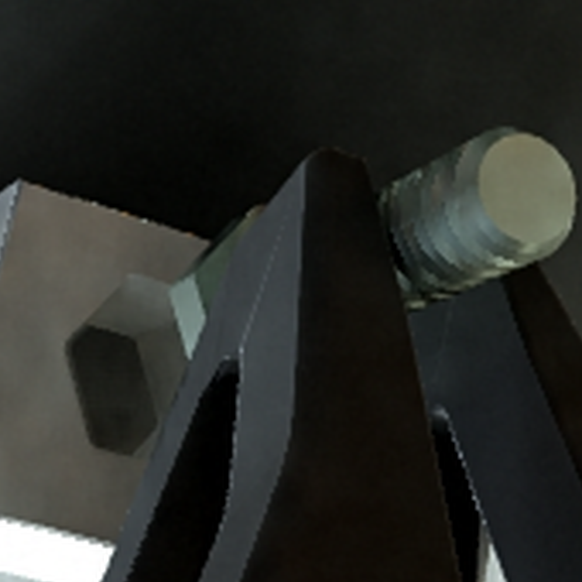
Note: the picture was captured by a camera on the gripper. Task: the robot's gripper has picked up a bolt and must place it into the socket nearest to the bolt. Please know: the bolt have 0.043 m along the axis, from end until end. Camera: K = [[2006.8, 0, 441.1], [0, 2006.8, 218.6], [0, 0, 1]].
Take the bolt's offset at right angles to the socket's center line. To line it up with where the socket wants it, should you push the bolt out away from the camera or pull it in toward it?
Pull in
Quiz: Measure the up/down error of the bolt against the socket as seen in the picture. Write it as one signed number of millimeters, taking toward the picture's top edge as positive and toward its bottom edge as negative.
+1.3 mm
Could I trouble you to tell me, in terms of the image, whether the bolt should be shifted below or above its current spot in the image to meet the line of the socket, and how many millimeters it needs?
Below, 1.3 mm
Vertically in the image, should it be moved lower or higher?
Lower
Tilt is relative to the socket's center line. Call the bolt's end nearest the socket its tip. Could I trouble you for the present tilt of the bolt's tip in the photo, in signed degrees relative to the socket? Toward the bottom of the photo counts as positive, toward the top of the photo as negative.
+2°
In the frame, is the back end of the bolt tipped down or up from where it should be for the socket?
up
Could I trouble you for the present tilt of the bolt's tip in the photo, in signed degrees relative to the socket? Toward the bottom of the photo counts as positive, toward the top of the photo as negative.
+2°
